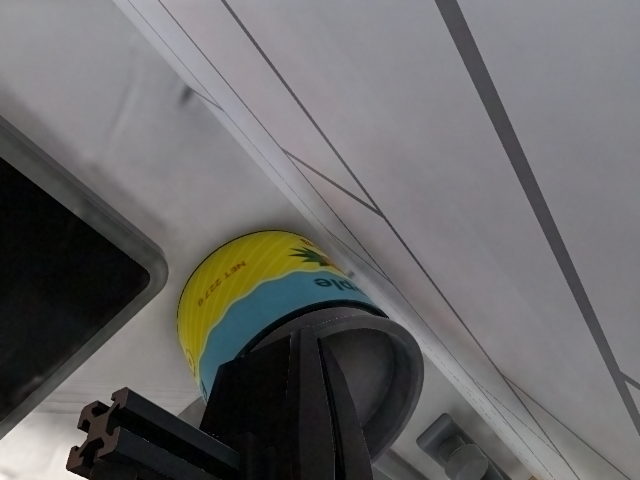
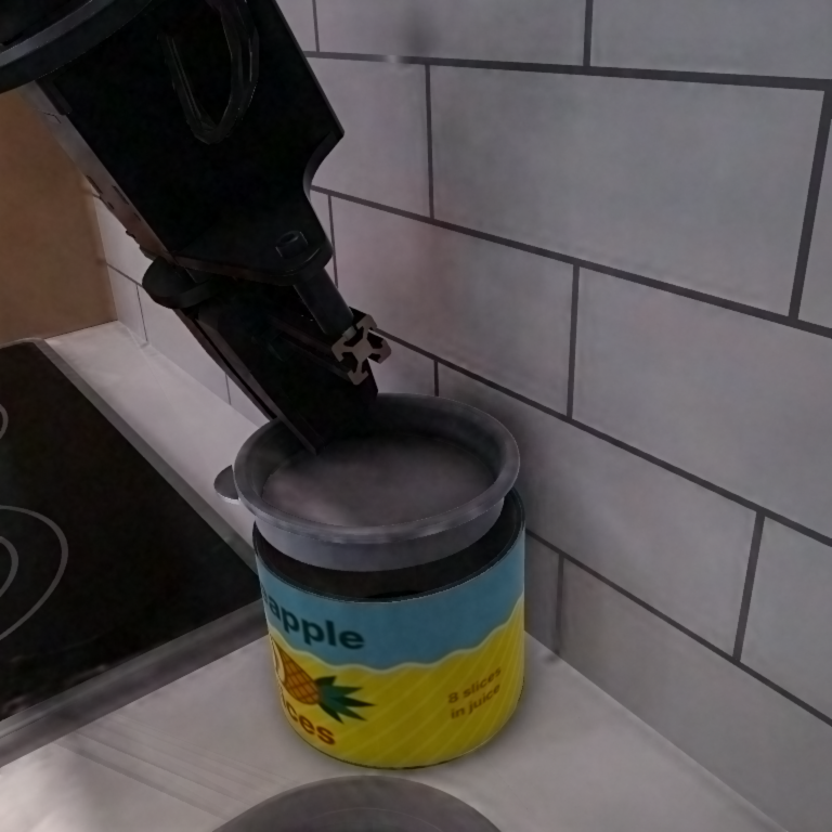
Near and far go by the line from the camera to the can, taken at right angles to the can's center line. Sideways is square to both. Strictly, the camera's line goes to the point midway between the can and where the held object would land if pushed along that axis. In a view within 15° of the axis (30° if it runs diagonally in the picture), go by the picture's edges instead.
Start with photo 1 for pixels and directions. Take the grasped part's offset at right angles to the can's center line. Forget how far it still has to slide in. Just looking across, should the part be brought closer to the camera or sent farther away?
farther away
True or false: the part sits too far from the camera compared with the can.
False
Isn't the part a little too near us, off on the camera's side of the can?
Yes
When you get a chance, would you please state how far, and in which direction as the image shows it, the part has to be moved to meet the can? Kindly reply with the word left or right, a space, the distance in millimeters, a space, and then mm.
right 0.7 mm
